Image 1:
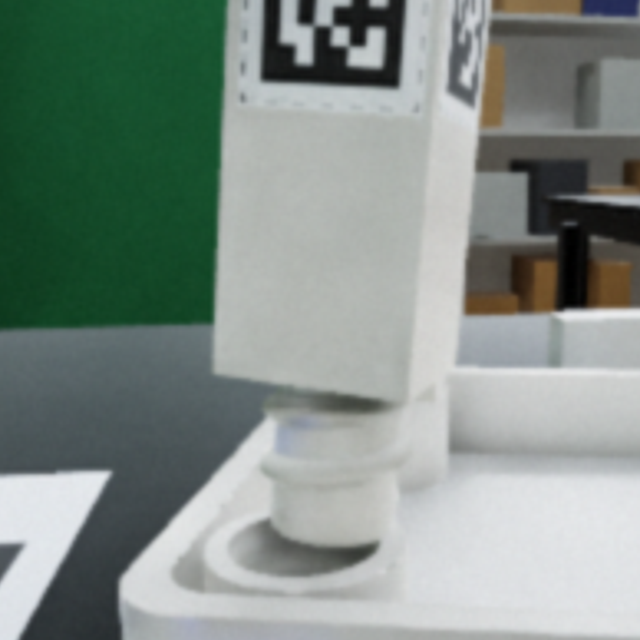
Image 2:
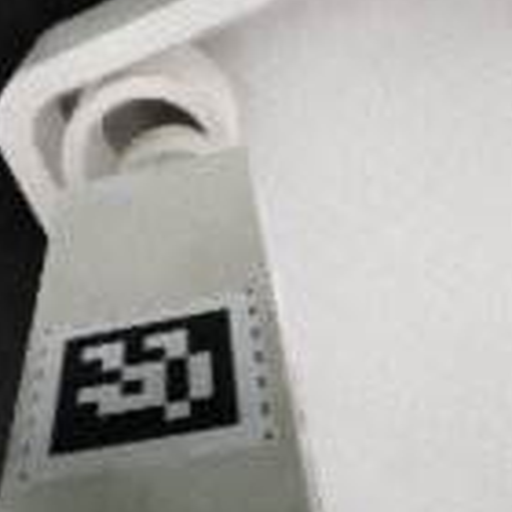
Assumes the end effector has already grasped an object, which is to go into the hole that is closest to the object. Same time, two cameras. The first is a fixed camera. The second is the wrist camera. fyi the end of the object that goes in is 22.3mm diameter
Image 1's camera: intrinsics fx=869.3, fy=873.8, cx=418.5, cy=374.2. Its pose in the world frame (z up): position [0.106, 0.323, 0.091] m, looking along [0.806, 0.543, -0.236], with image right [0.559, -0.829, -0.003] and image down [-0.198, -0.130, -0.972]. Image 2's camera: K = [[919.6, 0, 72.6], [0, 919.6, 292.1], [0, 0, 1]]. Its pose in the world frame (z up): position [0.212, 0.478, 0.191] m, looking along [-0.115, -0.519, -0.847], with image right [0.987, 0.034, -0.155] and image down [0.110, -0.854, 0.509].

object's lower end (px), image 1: (331, 524)
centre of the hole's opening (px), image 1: (305, 541)
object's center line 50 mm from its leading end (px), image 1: (353, 215)
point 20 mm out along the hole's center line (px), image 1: (300, 421)
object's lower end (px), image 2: (172, 173)
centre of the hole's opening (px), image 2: (147, 160)
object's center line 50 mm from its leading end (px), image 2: (175, 336)
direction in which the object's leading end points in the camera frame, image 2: [0.08, -0.56, 0.82]
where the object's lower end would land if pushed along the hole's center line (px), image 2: (172, 170)
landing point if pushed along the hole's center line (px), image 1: (331, 532)

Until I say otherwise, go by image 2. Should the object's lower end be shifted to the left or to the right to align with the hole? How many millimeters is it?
left, 5 mm

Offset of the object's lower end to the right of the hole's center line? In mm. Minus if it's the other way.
5

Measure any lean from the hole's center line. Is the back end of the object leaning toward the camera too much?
No

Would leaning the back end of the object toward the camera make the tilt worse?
No

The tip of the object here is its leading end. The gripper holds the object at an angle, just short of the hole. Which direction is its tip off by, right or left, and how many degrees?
Left, 5 degrees

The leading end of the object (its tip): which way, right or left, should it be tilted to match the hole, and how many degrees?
Right, 5°

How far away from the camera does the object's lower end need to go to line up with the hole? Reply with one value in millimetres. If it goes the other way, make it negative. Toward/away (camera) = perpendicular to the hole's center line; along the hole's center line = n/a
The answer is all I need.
-1

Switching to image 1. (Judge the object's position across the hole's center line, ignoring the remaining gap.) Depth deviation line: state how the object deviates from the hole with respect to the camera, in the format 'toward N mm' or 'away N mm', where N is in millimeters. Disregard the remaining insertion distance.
away 3 mm

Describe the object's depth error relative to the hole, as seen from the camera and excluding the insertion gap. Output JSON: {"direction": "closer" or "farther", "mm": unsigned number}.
{"direction": "farther", "mm": 3}
